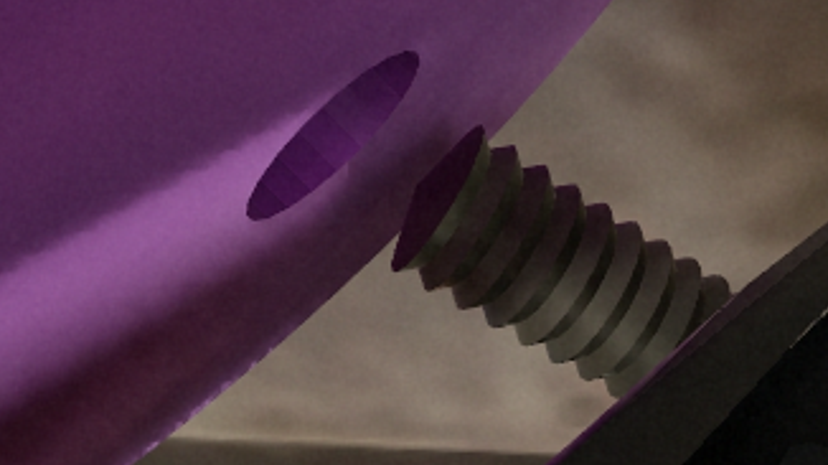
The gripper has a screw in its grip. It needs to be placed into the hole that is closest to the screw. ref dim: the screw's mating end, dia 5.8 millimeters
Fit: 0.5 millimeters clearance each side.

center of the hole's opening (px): (335, 136)
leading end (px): (416, 185)
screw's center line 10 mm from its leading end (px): (654, 328)
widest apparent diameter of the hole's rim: 234 px
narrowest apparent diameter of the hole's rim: 57 px
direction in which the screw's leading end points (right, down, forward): [-0.80, -0.49, -0.34]
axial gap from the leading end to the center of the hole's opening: 1.5 mm
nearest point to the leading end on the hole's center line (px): (371, 172)
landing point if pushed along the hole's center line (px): (385, 155)
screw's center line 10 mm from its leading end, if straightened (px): (629, 393)
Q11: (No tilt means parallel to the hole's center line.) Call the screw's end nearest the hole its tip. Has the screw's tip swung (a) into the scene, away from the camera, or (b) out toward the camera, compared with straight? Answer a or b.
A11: b
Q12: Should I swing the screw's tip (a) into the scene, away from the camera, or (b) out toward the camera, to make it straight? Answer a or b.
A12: a
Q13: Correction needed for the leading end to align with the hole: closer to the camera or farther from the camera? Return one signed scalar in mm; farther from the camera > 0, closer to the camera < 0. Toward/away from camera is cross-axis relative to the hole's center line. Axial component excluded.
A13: -6.7
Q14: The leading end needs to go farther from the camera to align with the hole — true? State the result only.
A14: no
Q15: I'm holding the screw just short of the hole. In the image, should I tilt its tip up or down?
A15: Up
